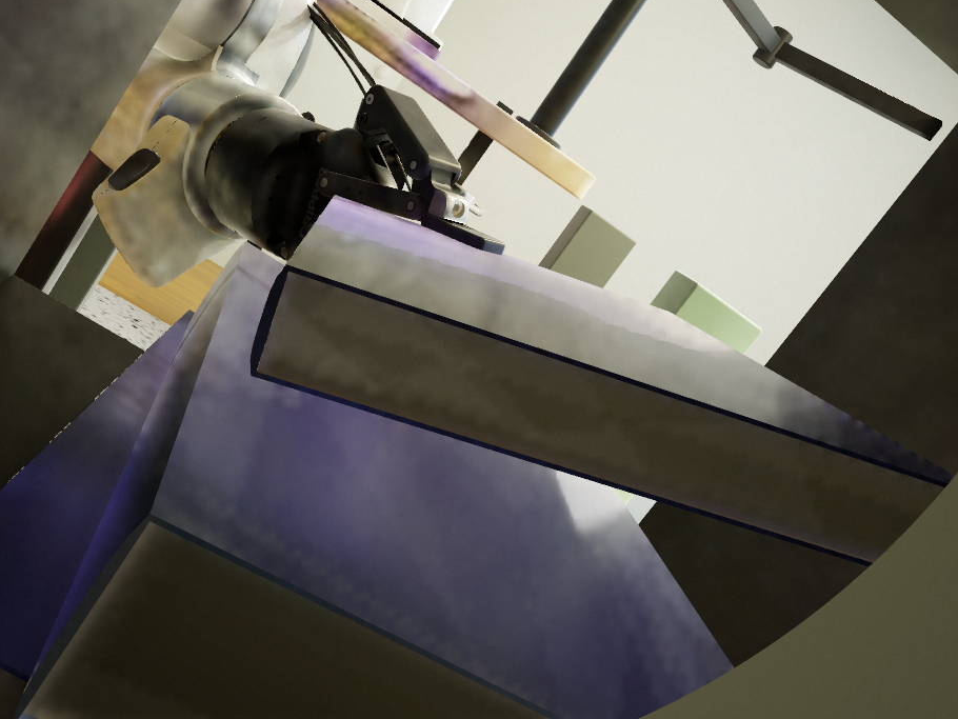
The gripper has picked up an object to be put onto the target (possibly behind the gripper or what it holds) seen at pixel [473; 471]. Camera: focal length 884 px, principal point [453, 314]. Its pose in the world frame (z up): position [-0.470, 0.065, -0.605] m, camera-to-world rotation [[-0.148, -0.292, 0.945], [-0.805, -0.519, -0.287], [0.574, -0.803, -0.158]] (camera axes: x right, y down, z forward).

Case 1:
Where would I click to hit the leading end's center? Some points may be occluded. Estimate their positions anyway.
[530, 361]

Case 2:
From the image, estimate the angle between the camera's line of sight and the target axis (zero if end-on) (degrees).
74 deg

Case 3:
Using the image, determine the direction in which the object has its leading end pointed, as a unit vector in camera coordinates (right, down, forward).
[-0.33, 0.93, 0.15]

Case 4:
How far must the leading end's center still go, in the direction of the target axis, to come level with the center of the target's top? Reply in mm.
40.0 mm

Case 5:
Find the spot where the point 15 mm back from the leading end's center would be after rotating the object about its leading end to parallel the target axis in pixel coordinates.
[555, 326]

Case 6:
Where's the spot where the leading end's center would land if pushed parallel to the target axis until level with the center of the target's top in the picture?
[464, 449]

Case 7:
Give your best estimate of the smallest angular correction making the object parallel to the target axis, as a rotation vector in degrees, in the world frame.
[15, -5, 0]

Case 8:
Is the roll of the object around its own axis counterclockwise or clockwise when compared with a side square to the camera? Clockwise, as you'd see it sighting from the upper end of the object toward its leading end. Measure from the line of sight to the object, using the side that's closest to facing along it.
Counterclockwise

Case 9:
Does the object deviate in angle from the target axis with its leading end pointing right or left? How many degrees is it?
Right, 16 deg

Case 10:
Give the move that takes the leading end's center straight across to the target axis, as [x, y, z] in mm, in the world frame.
[-16.2, -0.6, 0.0]

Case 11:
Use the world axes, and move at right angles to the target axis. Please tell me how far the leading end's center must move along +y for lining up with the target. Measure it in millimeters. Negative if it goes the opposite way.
-0.6

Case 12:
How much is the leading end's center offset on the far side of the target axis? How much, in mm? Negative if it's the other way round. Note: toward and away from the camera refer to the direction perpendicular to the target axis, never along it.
+14.6

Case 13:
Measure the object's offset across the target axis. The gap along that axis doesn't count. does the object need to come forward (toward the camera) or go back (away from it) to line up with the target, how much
forward, 14.6 mm

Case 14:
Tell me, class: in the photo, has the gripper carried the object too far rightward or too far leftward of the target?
It has carried it too far leftward.

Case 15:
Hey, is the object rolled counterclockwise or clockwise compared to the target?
Clockwise
